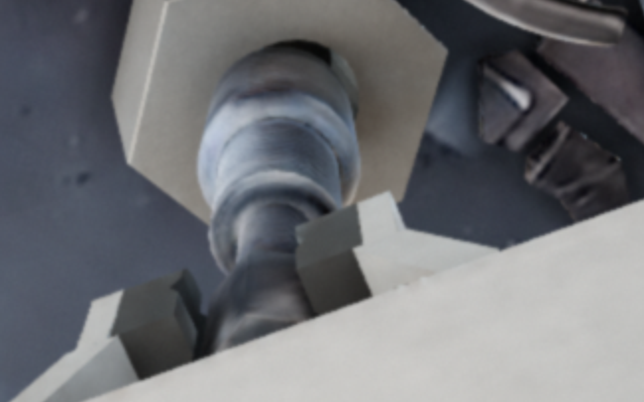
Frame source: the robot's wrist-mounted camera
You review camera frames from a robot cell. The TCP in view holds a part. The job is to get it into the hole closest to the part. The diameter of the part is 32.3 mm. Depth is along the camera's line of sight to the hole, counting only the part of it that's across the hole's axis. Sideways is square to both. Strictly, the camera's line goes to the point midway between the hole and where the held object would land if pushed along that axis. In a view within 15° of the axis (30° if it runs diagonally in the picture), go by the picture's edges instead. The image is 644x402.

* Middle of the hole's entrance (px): [290, 106]
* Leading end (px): [280, 114]
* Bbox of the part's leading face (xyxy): [209, 46, 350, 180]
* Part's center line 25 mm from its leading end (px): [278, 152]
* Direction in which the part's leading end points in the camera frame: [0.03, -0.24, 0.97]
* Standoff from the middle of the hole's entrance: 4 mm
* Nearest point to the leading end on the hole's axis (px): [294, 113]
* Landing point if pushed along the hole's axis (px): [276, 107]
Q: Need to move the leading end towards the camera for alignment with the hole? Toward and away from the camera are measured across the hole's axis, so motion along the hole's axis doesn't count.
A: No
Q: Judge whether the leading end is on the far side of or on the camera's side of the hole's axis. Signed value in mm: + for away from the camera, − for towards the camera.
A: -2
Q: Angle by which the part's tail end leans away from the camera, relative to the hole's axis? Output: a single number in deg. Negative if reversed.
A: -11
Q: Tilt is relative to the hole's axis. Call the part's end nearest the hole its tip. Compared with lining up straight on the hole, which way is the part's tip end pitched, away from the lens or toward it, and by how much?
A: Away from the lens, 11°
